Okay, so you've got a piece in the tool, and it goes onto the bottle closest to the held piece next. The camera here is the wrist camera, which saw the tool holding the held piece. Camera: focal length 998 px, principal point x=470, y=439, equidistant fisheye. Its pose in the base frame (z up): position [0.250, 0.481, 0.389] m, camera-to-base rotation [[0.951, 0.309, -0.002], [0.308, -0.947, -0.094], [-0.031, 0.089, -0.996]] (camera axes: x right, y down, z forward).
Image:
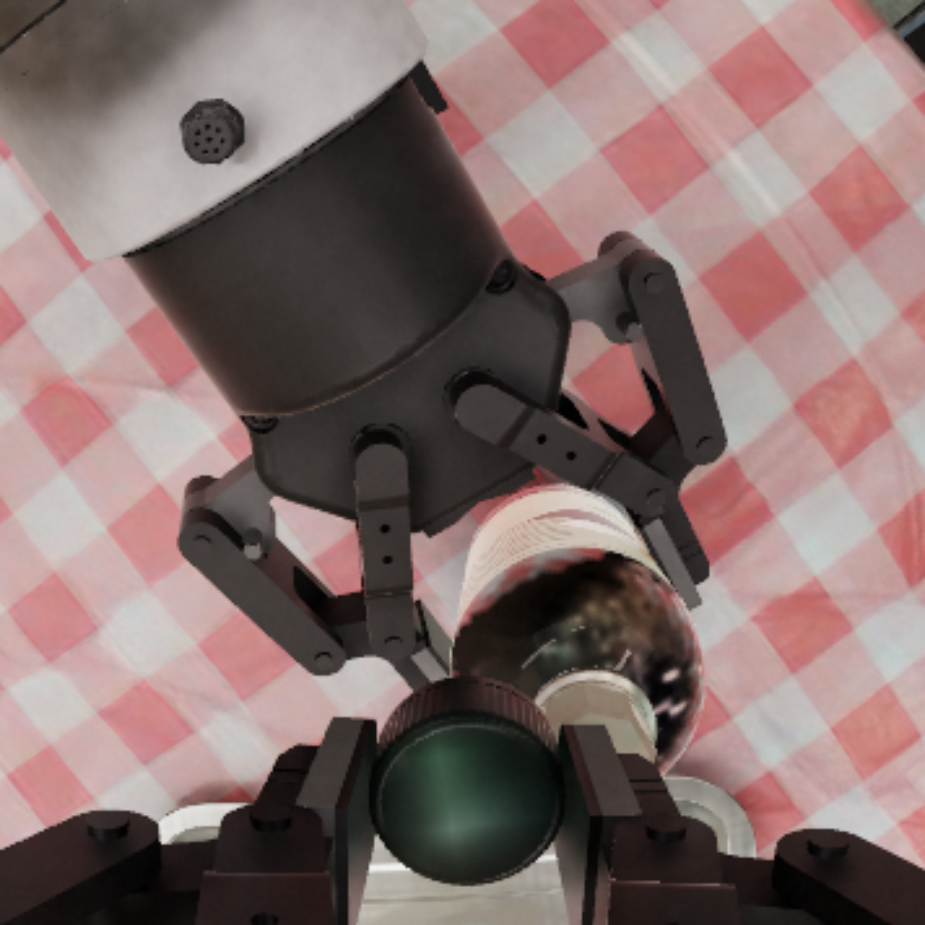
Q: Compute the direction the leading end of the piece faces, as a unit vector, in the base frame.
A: [-0.03, -0.02, -1.00]
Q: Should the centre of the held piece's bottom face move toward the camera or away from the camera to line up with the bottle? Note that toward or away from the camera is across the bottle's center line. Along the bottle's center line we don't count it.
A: Away
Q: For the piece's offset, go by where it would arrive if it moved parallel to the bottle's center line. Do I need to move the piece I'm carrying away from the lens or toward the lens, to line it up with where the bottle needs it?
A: I need to move it away from the lens.
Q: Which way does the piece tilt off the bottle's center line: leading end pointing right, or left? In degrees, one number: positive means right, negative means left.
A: -2
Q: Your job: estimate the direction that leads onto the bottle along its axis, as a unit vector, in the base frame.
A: [0.00, 0.00, -1.00]
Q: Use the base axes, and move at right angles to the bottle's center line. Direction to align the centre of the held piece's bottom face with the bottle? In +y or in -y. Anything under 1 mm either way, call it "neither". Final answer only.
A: -y
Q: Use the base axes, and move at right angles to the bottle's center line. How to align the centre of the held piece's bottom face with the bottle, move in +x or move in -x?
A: +x
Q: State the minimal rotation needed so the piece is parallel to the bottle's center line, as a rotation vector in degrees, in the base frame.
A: [1, -2, 0]
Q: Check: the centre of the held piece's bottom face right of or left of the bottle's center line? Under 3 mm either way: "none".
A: Left
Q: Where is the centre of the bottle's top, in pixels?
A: x=596, y=762
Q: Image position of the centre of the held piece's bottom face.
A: x=467, y=760
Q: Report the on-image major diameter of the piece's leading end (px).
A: 182
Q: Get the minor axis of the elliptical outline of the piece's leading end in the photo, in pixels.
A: 164
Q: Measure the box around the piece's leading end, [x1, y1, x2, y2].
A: [376, 675, 558, 840]
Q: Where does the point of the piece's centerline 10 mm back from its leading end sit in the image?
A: x=467, y=785
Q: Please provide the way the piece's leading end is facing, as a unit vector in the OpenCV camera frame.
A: [0.00, -0.08, 1.00]
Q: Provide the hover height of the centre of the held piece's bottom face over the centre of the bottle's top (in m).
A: 0.033
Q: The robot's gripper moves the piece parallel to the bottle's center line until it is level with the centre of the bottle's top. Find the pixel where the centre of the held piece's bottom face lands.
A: x=473, y=693
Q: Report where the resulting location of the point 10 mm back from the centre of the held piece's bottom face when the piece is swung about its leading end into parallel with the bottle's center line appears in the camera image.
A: x=465, y=786
